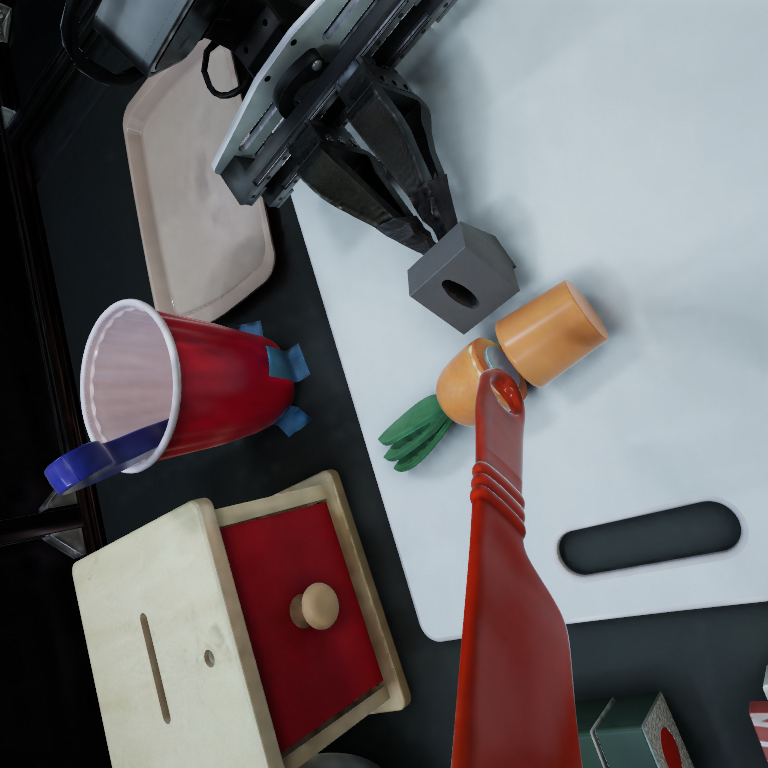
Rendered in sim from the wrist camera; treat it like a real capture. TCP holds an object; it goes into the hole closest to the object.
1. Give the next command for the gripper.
Swing the object's rear end 6 degrees right and 15 degrees away from the camera, pivoting on its leading end. Move the object 10 mm left and 10 mm away from the camera. Then guide it straight in.
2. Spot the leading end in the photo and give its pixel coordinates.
(500, 377)
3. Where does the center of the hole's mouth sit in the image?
(460, 294)
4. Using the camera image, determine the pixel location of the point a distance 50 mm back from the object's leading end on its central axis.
(503, 461)
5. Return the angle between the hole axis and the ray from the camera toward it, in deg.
38 degrees
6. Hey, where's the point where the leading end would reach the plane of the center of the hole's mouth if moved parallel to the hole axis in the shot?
(478, 274)
